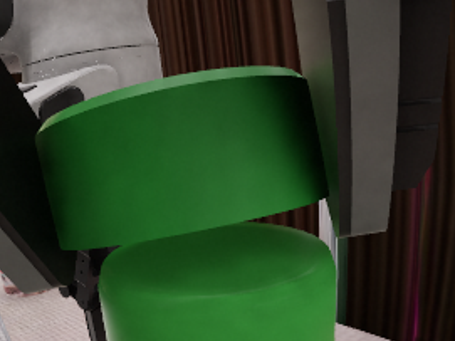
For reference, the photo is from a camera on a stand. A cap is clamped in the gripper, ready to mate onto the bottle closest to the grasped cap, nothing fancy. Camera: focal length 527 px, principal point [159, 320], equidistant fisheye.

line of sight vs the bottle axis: 71°
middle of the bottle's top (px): [215, 253]
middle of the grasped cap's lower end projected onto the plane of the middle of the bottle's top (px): [196, 244]

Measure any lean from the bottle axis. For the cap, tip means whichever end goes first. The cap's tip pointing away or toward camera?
toward

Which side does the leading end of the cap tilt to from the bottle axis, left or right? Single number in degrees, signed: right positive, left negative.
7

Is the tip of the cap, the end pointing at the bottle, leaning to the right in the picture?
Yes
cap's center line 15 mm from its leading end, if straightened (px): [184, 114]
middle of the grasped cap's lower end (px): [194, 215]

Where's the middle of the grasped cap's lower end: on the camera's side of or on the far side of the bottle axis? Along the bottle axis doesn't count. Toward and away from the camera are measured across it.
far side
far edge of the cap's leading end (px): [197, 205]
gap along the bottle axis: 4 mm
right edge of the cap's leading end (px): [326, 191]
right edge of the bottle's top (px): [331, 245]
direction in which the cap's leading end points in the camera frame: [0.21, 0.94, 0.26]
